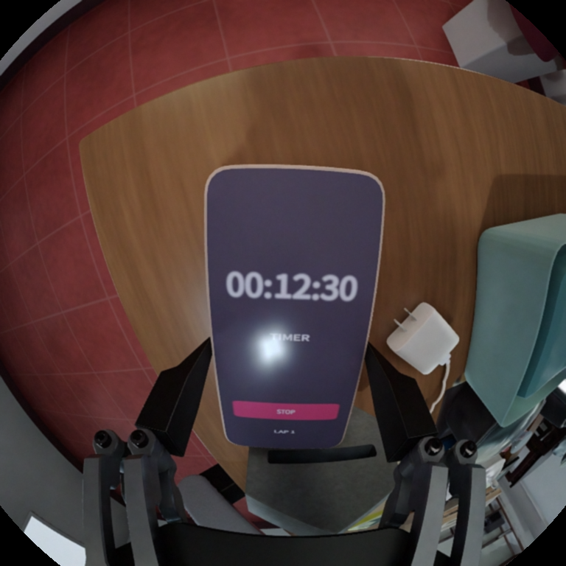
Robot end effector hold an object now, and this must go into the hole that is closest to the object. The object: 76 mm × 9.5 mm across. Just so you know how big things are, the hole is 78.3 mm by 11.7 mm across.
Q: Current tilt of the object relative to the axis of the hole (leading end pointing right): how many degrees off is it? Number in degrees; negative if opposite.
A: 1

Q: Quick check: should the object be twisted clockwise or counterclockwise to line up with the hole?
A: counterclockwise

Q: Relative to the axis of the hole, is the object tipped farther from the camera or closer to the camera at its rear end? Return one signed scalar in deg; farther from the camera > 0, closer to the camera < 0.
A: 3

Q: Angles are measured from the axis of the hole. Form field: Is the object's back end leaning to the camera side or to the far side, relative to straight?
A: The back end leans 3° to the far side.
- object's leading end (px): (283, 444)
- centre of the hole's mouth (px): (323, 455)
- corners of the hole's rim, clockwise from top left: (267, 450), (373, 443), (377, 456), (267, 463)
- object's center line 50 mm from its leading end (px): (286, 390)
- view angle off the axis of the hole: 32°
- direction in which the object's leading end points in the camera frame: [-0.03, 0.96, 0.28]
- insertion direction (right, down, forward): [-0.04, 0.94, 0.33]
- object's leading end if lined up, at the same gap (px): (326, 446)
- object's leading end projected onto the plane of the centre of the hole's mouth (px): (282, 454)
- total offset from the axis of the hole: 28.4 mm
